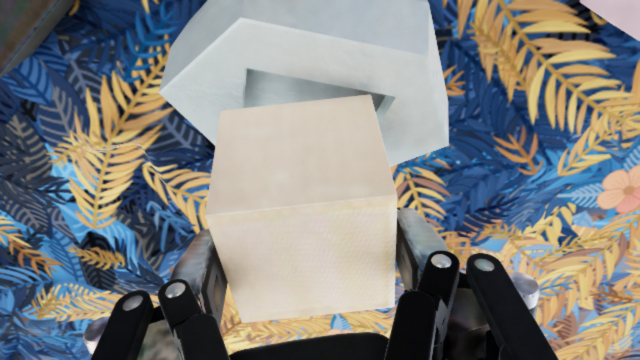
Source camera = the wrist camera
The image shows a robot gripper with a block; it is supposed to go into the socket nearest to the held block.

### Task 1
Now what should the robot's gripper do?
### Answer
Swing the block's rear end 7° left and 25° away from the camera, pivoting on its leading end. Turn it 16° clockwise, as seen from its rear end. Then push it straight in.
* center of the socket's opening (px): (309, 121)
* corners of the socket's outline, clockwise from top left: (244, 67), (396, 96), (357, 161), (238, 140)
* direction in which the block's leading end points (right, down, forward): [-0.06, -0.66, 0.74]
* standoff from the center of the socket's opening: 19.8 mm
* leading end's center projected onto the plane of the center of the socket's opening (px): (308, 121)
